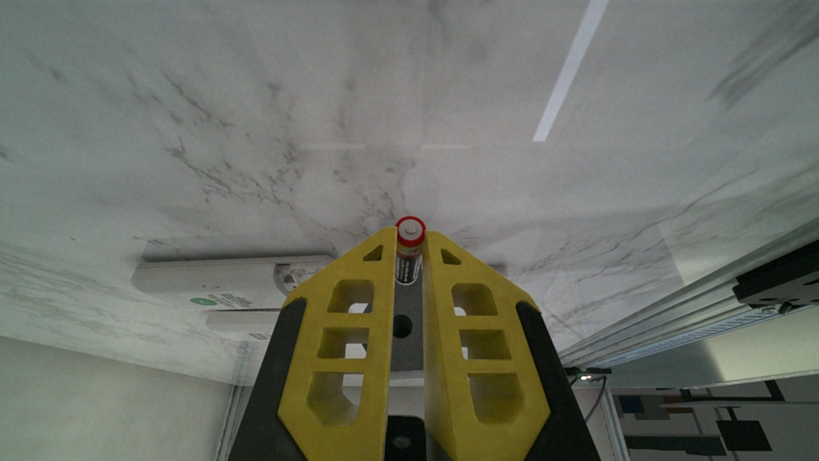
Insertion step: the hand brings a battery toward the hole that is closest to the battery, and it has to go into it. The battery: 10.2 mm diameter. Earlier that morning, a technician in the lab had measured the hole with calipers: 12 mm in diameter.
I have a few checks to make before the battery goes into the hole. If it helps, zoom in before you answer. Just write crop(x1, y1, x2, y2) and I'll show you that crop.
crop(320, 180, 500, 360)
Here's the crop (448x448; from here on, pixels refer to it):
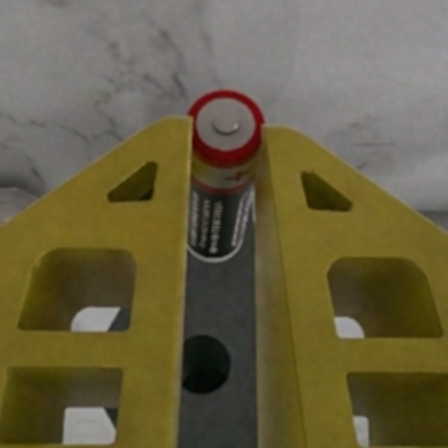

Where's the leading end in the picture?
(212, 235)

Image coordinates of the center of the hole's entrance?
(201, 364)

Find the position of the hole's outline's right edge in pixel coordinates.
(230, 360)

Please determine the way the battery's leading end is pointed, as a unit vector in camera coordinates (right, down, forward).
[-0.05, 0.44, 0.90]

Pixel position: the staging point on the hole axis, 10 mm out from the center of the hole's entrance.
(199, 350)

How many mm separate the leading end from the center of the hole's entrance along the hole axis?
Hard to tell when looking along the axis: about 26 to 44 mm. A look from the side would help.

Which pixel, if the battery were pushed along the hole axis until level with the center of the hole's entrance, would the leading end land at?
(217, 303)

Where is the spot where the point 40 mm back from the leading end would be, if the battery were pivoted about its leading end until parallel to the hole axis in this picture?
(204, 114)

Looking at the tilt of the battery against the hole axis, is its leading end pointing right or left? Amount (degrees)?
left, 3 deg

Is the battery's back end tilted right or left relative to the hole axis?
right

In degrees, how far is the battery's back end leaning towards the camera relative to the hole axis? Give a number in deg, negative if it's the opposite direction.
5

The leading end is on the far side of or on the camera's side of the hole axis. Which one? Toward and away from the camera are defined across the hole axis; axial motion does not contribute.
far side

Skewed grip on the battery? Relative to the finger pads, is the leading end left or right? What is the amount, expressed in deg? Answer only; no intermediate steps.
0 deg
